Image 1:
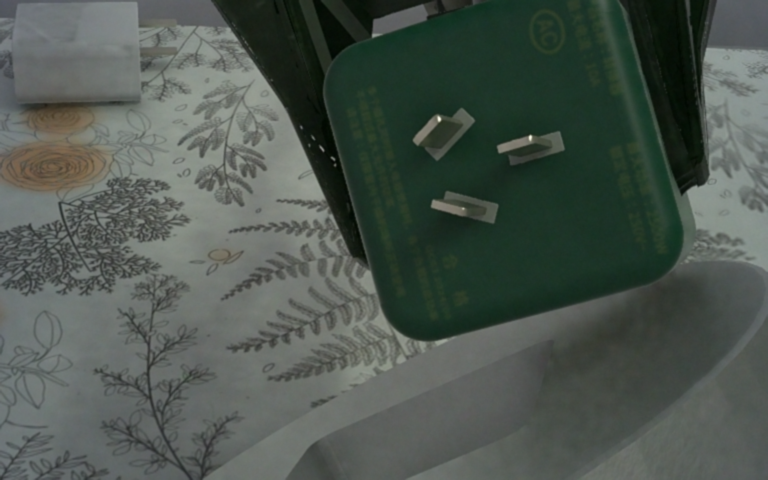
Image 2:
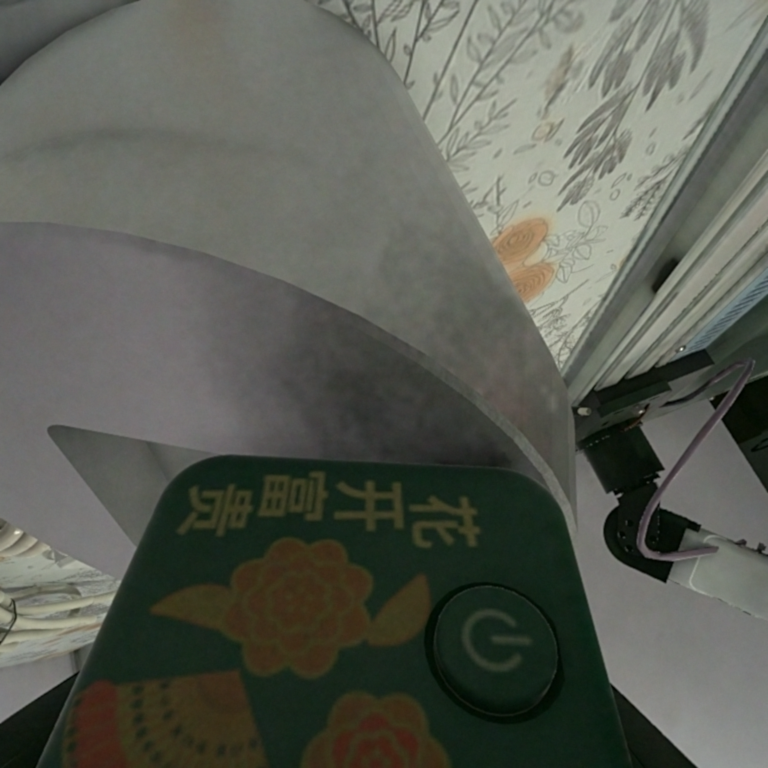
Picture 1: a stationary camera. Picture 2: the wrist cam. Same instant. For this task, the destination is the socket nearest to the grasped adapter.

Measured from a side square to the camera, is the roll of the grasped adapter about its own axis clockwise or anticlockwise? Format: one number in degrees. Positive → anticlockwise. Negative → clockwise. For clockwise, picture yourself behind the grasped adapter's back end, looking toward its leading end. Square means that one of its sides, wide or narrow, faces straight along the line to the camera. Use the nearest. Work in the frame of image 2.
2
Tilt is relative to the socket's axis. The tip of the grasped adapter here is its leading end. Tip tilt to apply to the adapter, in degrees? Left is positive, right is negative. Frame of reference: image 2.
-6°
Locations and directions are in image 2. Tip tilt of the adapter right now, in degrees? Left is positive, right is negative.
+6°
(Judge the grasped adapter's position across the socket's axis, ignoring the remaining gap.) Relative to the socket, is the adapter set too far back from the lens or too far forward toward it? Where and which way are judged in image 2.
Too far forward toward the lens, 25 mm.
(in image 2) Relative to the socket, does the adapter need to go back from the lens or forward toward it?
Back from the lens, 25 mm.
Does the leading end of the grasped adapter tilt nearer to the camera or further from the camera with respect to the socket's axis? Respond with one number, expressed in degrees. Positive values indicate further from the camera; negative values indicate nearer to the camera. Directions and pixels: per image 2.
12
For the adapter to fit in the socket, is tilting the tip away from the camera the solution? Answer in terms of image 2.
No
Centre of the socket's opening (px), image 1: (406, 435)
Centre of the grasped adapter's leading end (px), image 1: (558, 304)
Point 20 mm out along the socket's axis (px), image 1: (360, 344)
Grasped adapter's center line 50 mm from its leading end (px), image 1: (491, 62)
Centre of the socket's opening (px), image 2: (219, 523)
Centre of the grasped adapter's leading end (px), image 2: (364, 557)
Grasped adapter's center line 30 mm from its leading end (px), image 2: (350, 747)
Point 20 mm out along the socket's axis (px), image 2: (180, 613)
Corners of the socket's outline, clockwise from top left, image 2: (36, 420), (342, 476), (353, 598), (140, 552)
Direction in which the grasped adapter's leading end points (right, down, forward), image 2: [0.04, -0.63, 0.78]
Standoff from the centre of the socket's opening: 8 mm
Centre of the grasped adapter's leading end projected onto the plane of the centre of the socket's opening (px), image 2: (374, 517)
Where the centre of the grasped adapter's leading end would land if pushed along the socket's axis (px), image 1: (576, 341)
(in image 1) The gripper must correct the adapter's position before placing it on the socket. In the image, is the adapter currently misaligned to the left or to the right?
To the right
